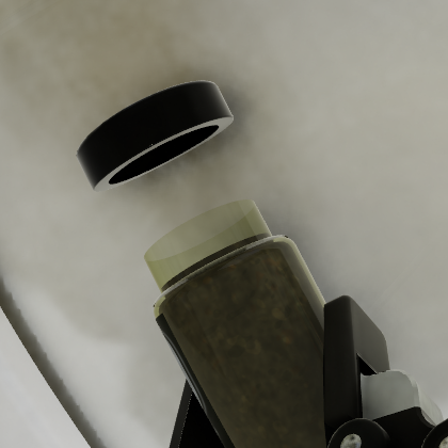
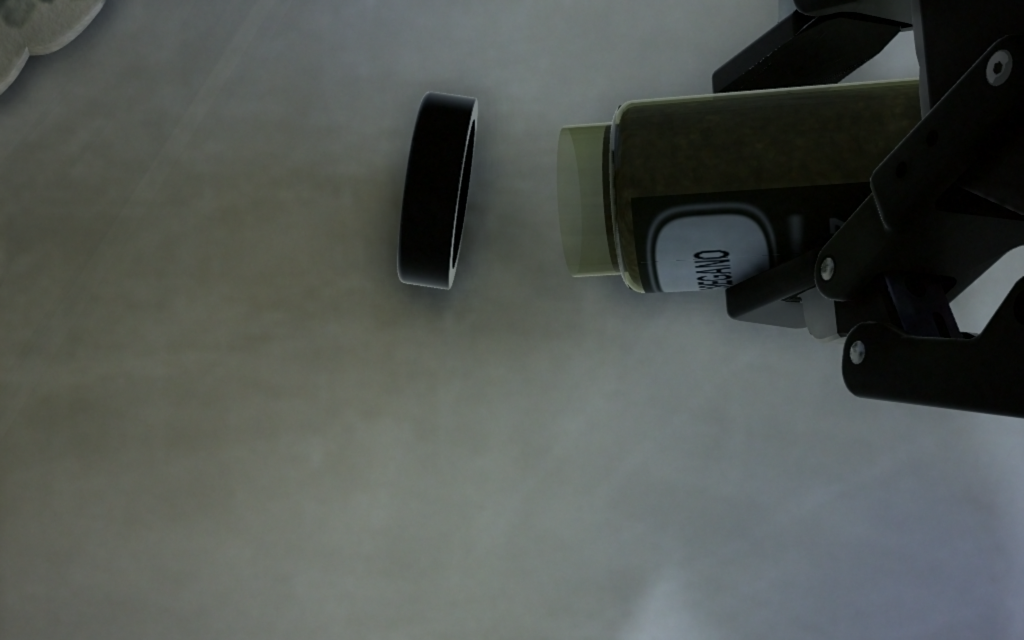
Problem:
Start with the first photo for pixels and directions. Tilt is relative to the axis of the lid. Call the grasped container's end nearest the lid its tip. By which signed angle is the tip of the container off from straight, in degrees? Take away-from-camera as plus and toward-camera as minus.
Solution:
+15°
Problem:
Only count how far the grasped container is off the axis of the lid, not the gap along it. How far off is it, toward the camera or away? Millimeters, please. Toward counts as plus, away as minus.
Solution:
+3 mm
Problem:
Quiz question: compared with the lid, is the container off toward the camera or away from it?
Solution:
Toward it
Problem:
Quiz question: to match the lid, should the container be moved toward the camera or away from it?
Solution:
Away from it
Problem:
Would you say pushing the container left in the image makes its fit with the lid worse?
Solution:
Yes
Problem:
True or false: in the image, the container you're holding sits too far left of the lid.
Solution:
True
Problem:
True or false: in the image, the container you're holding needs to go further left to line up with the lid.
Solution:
False
